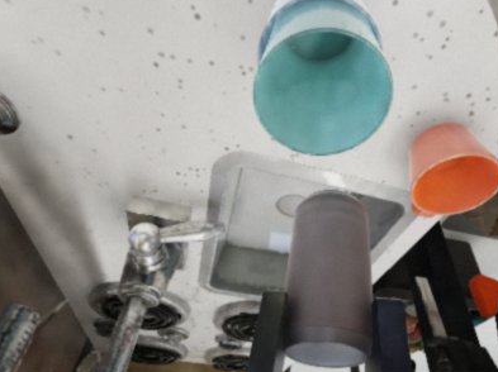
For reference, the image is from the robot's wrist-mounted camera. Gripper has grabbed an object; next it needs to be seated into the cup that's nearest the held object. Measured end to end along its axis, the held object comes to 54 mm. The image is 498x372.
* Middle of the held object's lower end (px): [331, 210]
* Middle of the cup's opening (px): [322, 101]
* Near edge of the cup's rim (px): [319, 31]
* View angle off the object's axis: 49.8 deg
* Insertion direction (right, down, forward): [0.02, -0.77, 0.63]
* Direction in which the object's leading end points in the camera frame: [0.08, -0.77, 0.63]
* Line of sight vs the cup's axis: 31.8 deg
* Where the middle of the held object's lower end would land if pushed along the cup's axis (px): [329, 173]
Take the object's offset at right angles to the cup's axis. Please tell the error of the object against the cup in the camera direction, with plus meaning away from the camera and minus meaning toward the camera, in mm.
+34.4 mm
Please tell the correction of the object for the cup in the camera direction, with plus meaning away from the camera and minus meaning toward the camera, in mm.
-34.4 mm
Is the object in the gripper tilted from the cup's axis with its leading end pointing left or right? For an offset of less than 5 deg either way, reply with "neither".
neither
